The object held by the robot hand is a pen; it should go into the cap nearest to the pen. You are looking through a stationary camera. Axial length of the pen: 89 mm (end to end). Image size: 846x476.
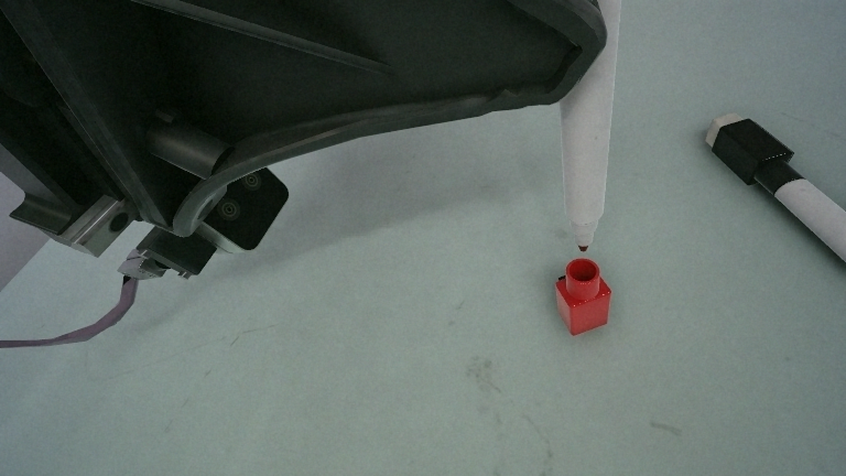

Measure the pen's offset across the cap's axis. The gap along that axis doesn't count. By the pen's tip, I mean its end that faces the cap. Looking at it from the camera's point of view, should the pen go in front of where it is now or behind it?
front
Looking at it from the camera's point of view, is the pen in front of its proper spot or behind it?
behind
